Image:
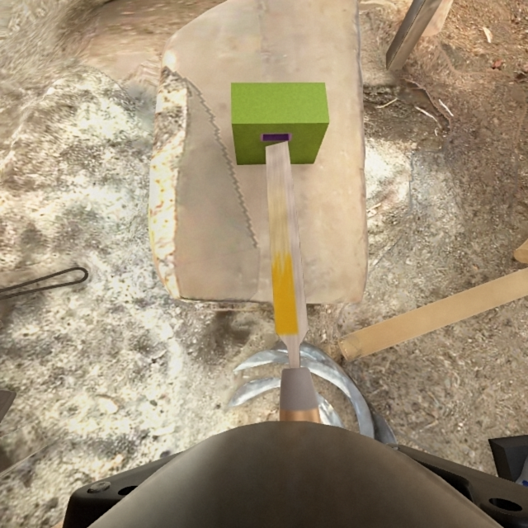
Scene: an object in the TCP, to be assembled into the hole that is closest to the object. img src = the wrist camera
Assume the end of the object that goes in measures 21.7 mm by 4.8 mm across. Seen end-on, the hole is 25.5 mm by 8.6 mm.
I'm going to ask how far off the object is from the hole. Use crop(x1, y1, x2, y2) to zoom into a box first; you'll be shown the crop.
crop(210, 100, 350, 240)
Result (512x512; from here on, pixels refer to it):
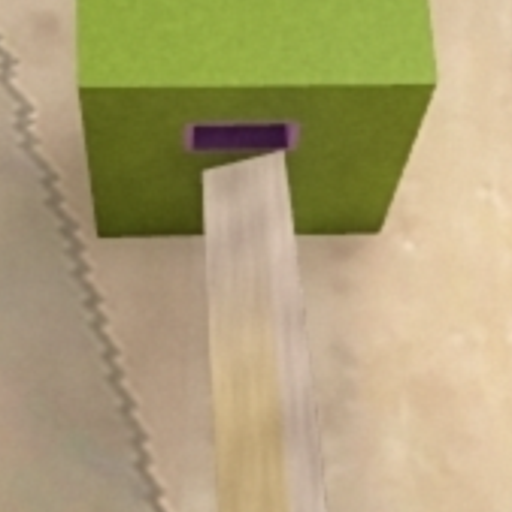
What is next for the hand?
Swing the object's back end 10° away from the camera, pivoting on its leading end. Roll it 16° clockwise, as seen from its back end. Move the object 2.6 mm away from the camera. Then push it straight in.
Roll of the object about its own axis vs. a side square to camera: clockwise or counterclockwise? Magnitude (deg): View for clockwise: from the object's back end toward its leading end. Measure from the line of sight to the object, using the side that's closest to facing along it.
8° counterclockwise
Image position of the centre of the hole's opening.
(241, 137)
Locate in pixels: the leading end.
(243, 167)
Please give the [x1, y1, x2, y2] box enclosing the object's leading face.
[201, 149, 286, 184]
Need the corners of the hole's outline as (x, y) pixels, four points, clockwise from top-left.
(193, 125), (292, 124), (287, 148), (192, 149)
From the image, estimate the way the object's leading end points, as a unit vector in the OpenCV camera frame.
[-0.04, -0.93, 0.37]
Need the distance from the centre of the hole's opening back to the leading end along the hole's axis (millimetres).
11.3
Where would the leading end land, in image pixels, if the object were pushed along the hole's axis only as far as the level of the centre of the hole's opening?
(241, 129)
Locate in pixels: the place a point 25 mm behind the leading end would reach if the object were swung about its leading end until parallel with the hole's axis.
(249, 254)
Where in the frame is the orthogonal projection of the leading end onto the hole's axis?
(243, 174)
